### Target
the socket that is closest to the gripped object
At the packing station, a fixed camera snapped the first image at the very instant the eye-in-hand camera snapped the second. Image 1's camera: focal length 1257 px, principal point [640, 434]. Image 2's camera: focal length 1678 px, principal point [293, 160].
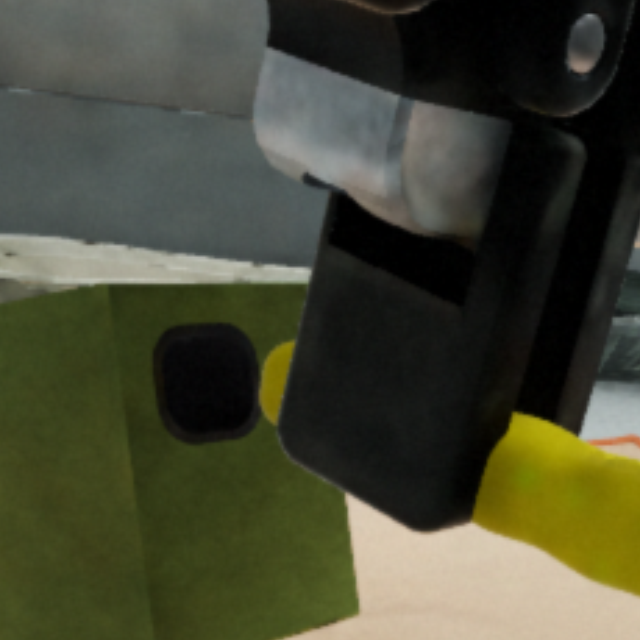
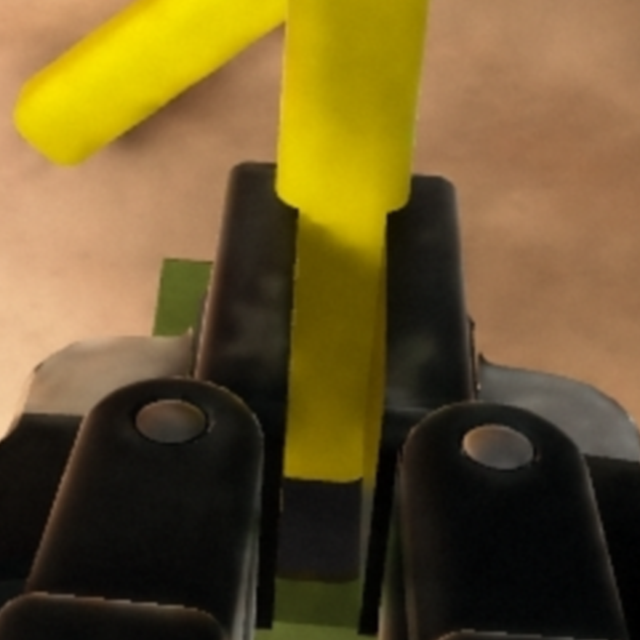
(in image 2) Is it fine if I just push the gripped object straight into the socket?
Not yet. Tilt the gripped object's back end 23 degrees toward the camera, pivoting on its leading end. Then guide it straight in.
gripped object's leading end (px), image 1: [288, 373]
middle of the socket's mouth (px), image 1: [209, 382]
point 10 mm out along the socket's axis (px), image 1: [271, 374]
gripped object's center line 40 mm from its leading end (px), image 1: [593, 507]
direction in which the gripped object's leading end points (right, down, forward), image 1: [-0.82, -0.33, 0.47]
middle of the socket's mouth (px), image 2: [312, 519]
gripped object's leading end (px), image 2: [319, 462]
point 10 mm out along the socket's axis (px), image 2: [316, 476]
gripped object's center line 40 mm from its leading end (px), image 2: [350, 95]
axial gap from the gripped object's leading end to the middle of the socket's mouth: 13 mm
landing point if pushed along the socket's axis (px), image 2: [313, 518]
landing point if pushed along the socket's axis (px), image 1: [208, 384]
